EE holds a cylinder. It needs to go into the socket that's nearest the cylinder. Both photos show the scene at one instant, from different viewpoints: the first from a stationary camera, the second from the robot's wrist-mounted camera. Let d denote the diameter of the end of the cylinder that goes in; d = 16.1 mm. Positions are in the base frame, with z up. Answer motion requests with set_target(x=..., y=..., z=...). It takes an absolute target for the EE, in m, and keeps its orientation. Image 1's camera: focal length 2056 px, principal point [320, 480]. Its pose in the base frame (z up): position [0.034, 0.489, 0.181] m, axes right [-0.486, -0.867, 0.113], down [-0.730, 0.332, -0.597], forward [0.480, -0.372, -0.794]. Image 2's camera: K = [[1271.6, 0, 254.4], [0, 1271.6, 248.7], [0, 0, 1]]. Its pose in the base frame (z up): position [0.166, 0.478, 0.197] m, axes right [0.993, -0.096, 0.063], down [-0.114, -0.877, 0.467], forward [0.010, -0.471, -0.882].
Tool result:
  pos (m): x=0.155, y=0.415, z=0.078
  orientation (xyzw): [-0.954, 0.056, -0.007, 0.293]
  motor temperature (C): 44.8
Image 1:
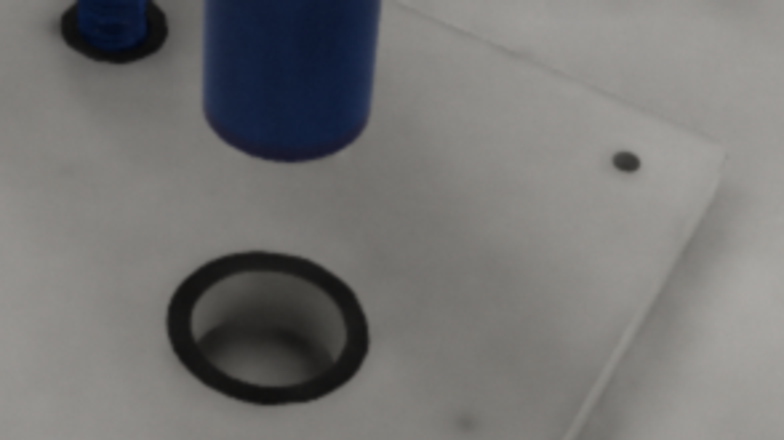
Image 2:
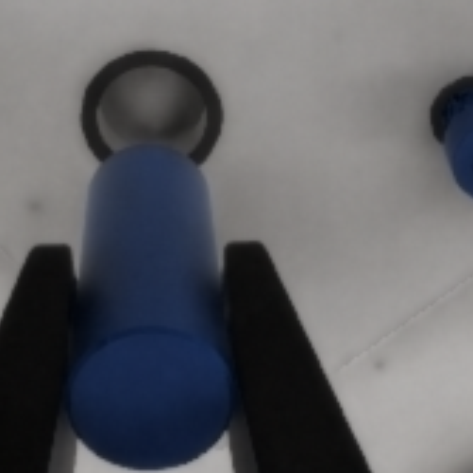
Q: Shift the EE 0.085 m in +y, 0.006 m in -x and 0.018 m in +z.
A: set_target(x=0.149, y=0.500, z=0.096)

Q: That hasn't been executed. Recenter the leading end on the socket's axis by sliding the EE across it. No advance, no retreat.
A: set_target(x=0.155, y=0.413, z=0.078)

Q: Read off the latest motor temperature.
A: 44.8 C
